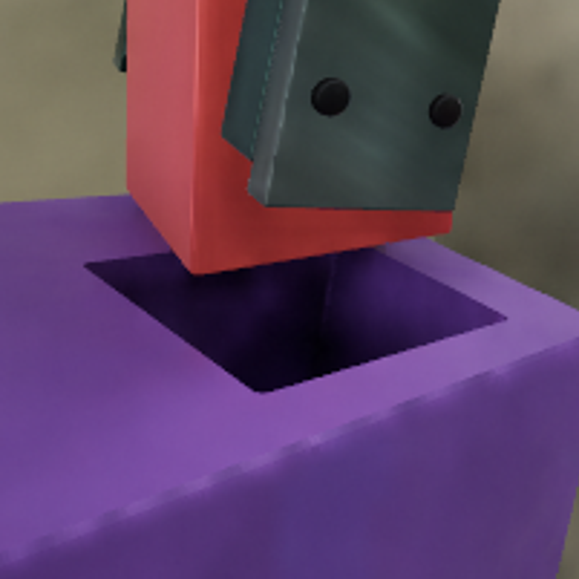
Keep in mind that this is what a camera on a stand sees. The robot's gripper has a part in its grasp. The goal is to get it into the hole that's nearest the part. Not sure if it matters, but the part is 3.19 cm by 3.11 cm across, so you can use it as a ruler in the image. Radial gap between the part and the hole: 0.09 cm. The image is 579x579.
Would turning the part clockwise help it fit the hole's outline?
No.

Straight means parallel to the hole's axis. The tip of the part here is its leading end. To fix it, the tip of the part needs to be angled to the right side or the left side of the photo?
It needs to be angled to the left side.

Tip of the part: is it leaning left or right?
Right.

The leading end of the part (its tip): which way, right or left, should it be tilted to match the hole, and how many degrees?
Left, 6.6°

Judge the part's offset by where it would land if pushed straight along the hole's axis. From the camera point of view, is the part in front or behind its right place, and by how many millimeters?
Behind, 18.7 mm

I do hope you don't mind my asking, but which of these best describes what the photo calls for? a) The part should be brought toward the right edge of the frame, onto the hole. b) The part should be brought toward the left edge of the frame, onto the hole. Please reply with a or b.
a

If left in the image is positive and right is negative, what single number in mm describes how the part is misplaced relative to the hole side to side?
+4.0 mm

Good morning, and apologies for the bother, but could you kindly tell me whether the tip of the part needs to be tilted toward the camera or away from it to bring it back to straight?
Toward
